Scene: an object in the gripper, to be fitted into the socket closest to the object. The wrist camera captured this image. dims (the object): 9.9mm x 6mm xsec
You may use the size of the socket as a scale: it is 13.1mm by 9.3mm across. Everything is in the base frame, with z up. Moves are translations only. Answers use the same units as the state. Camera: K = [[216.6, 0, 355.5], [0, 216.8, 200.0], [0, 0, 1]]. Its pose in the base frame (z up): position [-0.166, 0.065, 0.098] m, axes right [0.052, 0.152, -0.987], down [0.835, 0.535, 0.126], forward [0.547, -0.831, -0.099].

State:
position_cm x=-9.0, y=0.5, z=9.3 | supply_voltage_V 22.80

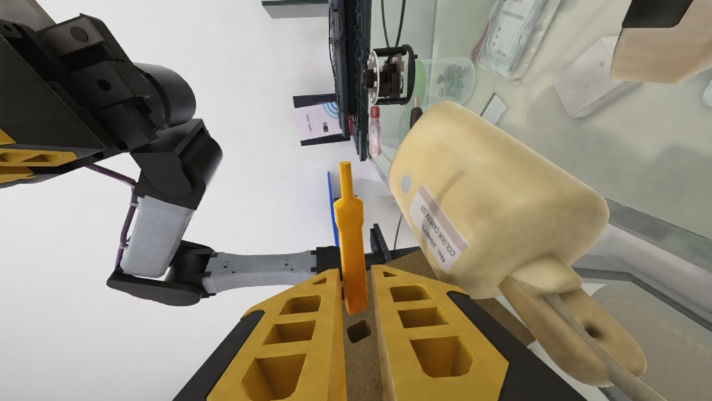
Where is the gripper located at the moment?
x=-9.0, y=0.5, z=9.3

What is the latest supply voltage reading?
22.80 V

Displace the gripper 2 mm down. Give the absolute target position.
x=-9.0, y=0.5, z=9.1

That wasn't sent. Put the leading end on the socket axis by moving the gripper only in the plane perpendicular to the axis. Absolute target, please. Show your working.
Now at x=-9.0, y=0.5, z=9.3
Move by x=0.0, y=-0.6, z=0.0
x: -9.0 + 0.0 = -9.0
y: 0.5 - 0.6 = -0.1
z: 9.3 + 0.0 = 9.3
So: x=-9.0, y=-0.1, z=9.3
